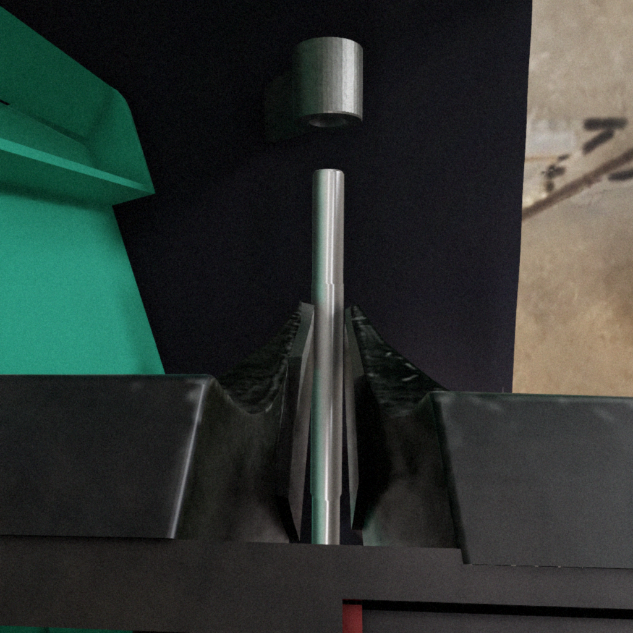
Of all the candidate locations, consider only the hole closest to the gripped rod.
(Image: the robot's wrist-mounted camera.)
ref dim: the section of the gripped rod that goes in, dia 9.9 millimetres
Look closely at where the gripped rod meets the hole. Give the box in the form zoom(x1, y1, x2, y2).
zoom(240, 50, 460, 270)
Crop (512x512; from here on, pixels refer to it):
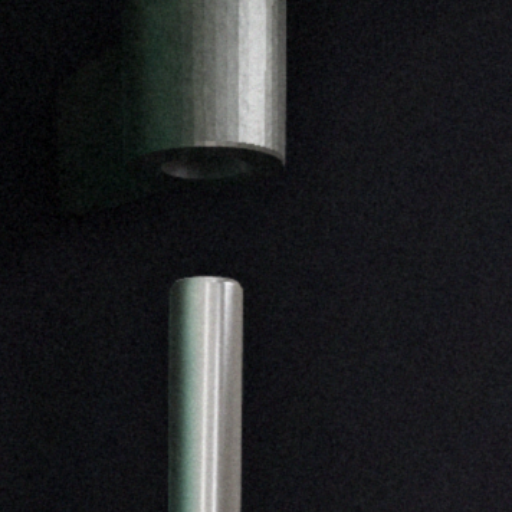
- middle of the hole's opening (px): (204, 168)
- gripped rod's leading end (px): (206, 283)
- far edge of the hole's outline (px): (204, 178)
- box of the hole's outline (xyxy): [161, 156, 247, 178]
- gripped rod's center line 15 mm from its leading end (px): (205, 396)
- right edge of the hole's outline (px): (247, 167)
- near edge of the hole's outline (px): (204, 156)
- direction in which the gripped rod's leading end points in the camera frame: [0.01, -1.00, -0.09]
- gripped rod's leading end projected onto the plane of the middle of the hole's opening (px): (205, 161)
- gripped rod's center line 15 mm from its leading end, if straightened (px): (206, 396)
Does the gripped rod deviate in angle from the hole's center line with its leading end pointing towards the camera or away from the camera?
away
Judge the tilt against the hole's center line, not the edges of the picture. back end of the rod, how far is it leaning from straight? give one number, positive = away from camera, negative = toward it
-4°
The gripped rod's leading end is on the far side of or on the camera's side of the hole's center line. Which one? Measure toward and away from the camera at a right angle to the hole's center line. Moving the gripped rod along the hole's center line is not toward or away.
camera's side
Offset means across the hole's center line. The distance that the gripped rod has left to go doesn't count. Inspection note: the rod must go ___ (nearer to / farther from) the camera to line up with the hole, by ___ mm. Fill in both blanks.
Farther from, 4 mm
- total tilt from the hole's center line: 4 deg
